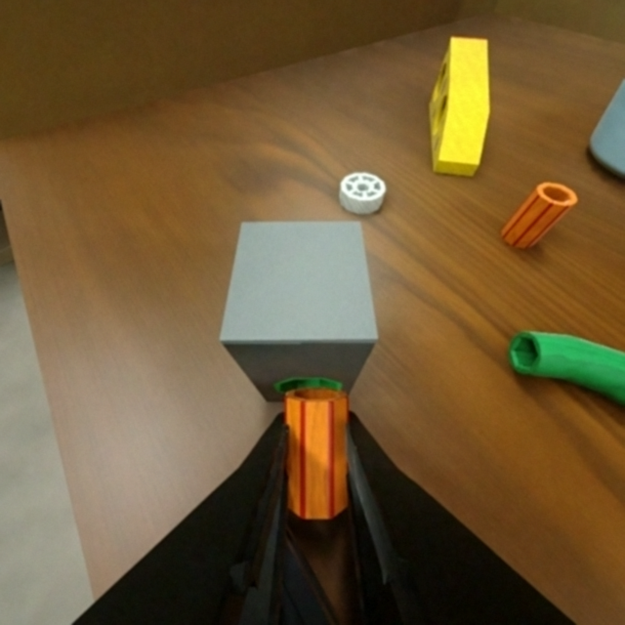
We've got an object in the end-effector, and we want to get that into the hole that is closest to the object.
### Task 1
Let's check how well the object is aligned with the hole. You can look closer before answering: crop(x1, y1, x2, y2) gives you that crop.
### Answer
crop(210, 280, 450, 520)
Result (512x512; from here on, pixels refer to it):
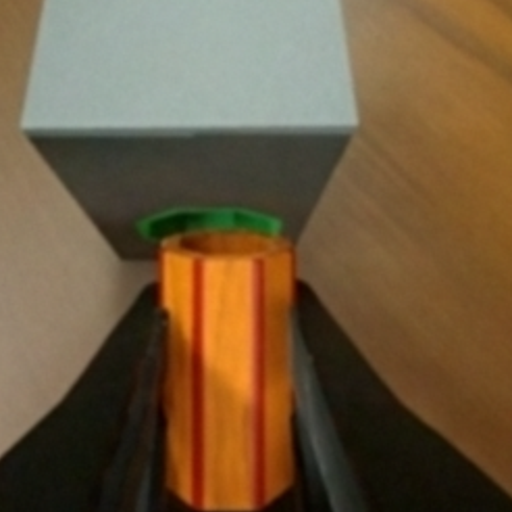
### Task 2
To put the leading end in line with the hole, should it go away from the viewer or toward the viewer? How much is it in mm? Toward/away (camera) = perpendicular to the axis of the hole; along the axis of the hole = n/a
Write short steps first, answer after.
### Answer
Leading end at (227, 243), hole at (209, 229)
Gap along the axis ≈ 4.8 mm
Pushed straight in, it lands at (226, 213)
Its miss has a component of 16.2 px toward the viewer
Scale that way ≈ 1.51 px/mm
Offset = 16.2 / 1.51 = 10.7 mm
So: 10.7 mm away
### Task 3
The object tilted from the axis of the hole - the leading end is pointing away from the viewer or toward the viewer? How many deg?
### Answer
26 deg toward
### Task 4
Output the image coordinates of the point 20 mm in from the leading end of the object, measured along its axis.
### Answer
(227, 371)
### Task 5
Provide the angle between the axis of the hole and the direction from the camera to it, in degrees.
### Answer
76
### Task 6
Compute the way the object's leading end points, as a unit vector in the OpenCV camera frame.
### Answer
[0.00, -1.00, 0.08]
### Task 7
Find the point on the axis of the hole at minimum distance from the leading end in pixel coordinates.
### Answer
(209, 257)
